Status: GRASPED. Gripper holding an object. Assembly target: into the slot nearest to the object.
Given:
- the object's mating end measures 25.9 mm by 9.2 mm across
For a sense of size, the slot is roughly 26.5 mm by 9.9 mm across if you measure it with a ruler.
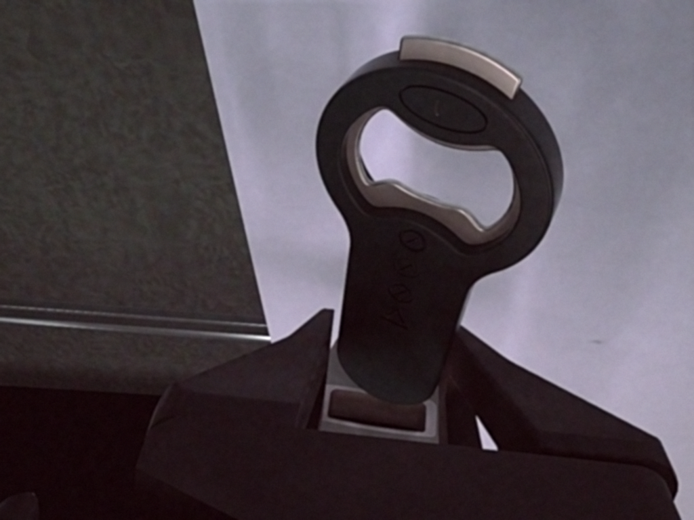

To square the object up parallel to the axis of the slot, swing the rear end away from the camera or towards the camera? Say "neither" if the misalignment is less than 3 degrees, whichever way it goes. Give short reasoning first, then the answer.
If it were straight, the object would be seen about 33° from end-on
It's seen about 34° from end-on
Its rear end leans 34 - 33 = 1° away from the camera, so its leading end points towards the camera
=> neither
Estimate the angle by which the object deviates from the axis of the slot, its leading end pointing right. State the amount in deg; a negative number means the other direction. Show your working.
Leading end at (383, 386)
50 mm back along its center line: (416, 253)
If it were straight, that would be at (419, 257)
The difference has a component of 3.9 px left
At about 4.92 px/mm, that's 3.9 / 4.92 = 0.8 mm
Its rear end leans asin(0.8 / 50) = 1° that way, so its leading end points right
=> 1
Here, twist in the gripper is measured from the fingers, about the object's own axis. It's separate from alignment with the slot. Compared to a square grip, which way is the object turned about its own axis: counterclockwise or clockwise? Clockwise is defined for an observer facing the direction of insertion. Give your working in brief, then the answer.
Across its leading end, its midline runs from (362, 376) to (405, 396)
Square in the fingers, that would run from (359, 383) to (407, 389)
So it's rolled about 21° clockwise
=> Clockwise
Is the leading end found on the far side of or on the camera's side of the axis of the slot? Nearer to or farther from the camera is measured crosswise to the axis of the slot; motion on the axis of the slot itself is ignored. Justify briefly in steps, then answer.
Leading end at (383, 386), slot at (377, 410)
Gap along the axis ≈ 15.0 mm
Pushed straight in, it lands at (375, 416)
Its miss has a component of 5.8 px towards the camera
Scale that way ≈ 3.25 px/mm
Offset = 5.8 / 3.25 = 1.8 mm
=> Camera's side
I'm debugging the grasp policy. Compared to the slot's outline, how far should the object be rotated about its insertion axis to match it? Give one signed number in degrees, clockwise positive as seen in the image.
-20°
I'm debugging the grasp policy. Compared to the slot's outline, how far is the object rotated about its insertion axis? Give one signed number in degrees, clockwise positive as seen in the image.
20°
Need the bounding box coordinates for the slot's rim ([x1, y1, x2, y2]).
[326, 387, 426, 434]
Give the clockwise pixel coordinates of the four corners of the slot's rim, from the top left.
(330, 387), (426, 402), (425, 434), (326, 419)
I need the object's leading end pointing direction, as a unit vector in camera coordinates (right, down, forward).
[-0.10, 0.67, 0.74]
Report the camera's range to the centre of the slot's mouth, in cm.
21.0 cm
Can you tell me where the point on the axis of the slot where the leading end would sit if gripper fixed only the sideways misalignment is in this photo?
(385, 380)
